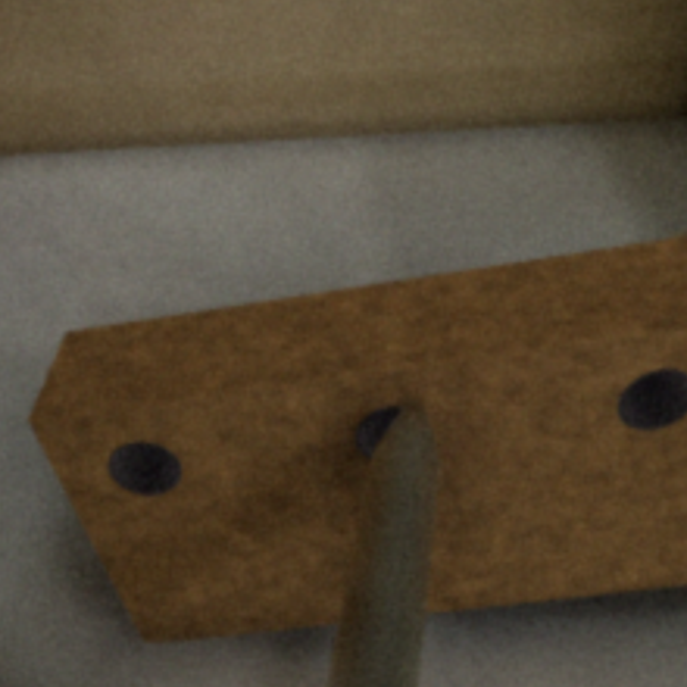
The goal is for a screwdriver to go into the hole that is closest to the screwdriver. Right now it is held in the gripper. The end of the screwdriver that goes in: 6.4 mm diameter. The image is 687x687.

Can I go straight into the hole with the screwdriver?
Not yet. Tilt the screwdriver's rear end 11 degrees to the right, pivoting on its leading end. Shift the screwdriver 2.6 mm to the left and 4.8 mm away from the viewer. Then guide it straight in.
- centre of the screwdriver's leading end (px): (414, 407)
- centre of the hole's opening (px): (392, 436)
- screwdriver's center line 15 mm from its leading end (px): (398, 517)
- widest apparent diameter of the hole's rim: 69 px
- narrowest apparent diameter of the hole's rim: 52 px
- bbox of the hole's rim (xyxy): [358, 409, 427, 461]
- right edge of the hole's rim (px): (427, 431)
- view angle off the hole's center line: 41 degrees
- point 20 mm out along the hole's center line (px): (412, 588)
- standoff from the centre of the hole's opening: 1.6 mm
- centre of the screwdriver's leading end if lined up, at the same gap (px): (394, 446)
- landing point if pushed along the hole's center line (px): (413, 397)
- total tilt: 11 degrees
